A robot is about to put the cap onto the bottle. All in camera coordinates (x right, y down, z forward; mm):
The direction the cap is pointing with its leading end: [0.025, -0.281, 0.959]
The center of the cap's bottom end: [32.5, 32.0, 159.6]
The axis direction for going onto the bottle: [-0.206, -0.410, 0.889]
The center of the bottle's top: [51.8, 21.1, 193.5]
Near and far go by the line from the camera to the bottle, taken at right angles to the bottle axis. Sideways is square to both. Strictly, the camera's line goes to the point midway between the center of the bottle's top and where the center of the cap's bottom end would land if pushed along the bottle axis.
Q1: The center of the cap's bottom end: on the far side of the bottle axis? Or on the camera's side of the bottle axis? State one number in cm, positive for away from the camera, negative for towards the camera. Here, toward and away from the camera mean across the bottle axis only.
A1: -1.9
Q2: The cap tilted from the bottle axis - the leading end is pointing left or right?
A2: Right
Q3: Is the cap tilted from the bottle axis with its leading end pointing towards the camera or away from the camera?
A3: Away
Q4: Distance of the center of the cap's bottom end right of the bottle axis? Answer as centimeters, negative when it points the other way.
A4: -1.9
